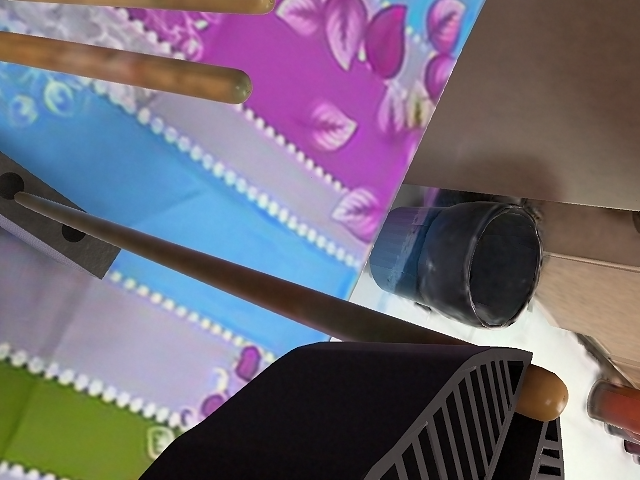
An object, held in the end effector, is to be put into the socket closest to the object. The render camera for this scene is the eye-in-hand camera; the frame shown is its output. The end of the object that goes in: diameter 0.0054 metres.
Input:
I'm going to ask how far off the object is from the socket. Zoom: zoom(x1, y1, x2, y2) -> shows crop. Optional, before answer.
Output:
zoom(0, 140, 100, 240)
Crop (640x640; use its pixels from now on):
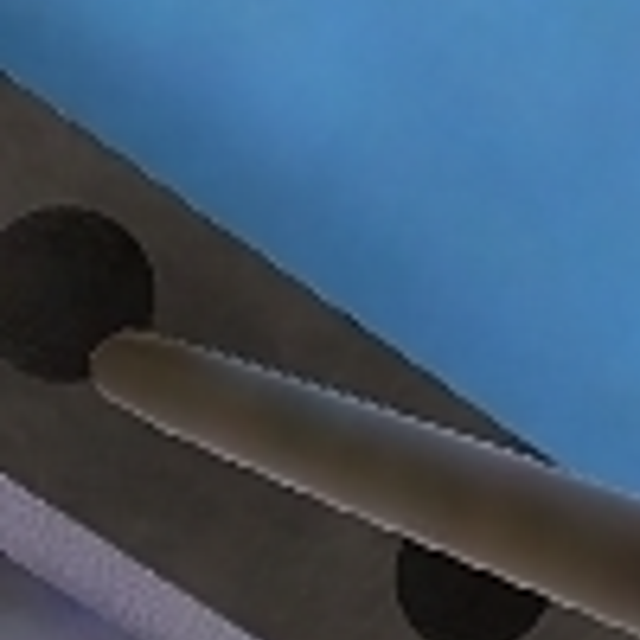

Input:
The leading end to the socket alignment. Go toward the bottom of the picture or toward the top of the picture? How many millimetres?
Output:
Up, 3.2 mm

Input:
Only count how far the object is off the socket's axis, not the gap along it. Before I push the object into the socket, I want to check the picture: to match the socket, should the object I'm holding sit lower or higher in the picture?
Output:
higher

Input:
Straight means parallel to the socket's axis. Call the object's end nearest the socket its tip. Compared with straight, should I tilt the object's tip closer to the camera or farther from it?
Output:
Closer to the camera.

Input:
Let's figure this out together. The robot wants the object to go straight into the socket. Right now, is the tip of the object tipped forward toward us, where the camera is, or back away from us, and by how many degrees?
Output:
Back away from us, 2 degrees.

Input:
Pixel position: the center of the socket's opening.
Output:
[66, 294]

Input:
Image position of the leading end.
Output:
[118, 363]

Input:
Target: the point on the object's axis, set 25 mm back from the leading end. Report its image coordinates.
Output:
[259, 416]

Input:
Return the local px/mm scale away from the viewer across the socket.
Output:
17.2

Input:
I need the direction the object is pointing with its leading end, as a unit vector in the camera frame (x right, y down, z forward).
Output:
[-0.61, -0.16, 0.77]

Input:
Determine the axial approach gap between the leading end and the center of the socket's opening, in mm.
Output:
11.3 mm

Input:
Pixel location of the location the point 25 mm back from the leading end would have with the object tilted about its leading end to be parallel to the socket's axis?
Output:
[282, 404]

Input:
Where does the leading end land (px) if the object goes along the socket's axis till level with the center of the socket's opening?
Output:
[51, 346]
